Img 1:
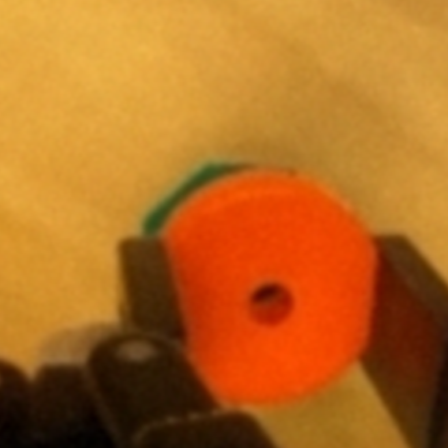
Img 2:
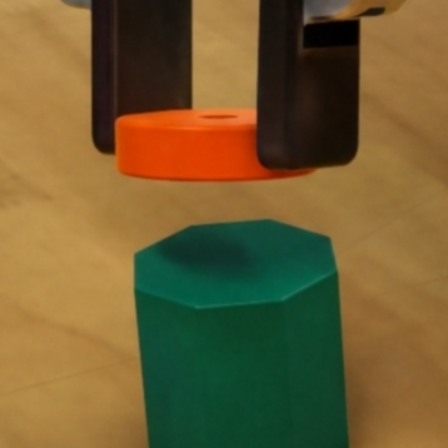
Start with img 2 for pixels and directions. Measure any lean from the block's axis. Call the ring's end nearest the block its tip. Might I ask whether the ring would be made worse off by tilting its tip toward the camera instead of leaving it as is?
Yes

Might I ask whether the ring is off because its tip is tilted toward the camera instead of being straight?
Yes

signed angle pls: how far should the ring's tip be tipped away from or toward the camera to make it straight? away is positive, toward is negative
+16.5°

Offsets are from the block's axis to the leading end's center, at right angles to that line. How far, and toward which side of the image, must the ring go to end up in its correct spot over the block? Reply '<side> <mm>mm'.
right 1.8mm

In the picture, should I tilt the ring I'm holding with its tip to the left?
No

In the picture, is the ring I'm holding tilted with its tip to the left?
Yes
